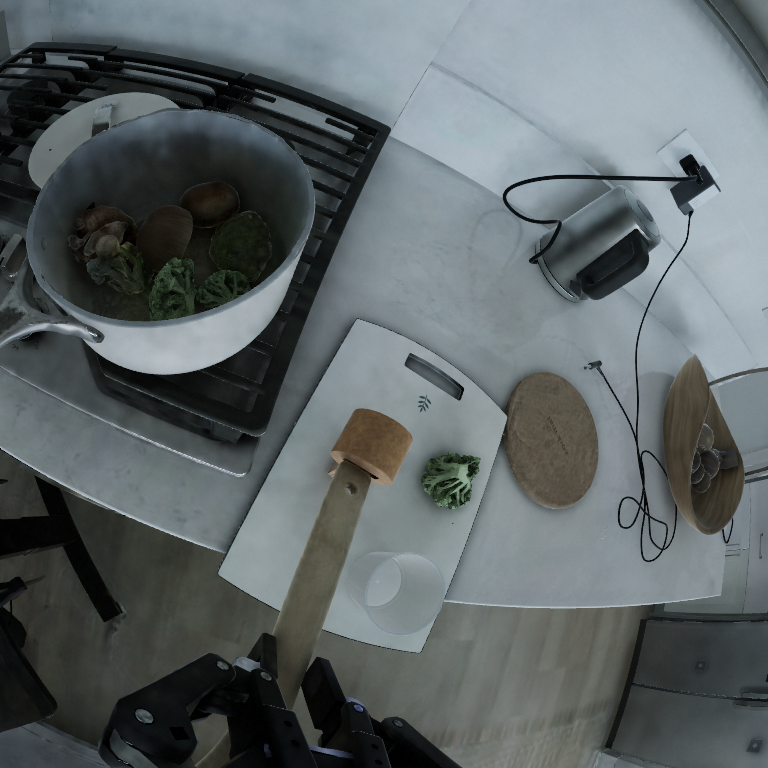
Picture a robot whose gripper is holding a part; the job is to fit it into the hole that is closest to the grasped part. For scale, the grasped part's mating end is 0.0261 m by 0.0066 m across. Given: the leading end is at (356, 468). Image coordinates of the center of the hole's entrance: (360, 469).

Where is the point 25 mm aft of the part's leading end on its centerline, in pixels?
(346, 496)

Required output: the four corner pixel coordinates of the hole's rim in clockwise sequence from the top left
(341, 459), (345, 457), (380, 478), (375, 479)

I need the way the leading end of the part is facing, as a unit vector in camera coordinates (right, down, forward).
[0.23, -0.60, 0.77]

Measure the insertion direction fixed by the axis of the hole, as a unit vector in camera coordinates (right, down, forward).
[0.43, -0.78, 0.45]

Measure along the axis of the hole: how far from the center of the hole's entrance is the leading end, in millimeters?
2.0 mm

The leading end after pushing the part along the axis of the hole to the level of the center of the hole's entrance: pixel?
(357, 465)

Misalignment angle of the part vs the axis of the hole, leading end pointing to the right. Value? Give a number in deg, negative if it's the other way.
-6

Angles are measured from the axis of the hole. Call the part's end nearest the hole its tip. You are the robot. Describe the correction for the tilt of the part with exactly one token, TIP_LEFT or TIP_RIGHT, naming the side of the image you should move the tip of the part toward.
TIP_RIGHT

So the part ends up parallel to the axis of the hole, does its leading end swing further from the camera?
No

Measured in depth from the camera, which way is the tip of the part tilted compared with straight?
Away from the camera

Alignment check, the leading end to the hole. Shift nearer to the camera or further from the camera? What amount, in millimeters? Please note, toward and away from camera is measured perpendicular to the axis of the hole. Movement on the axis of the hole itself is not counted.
Unclear from this view: somewhere between 5.0 mm nearer and 8.0 mm further. I'd look again from closer, or from another side.
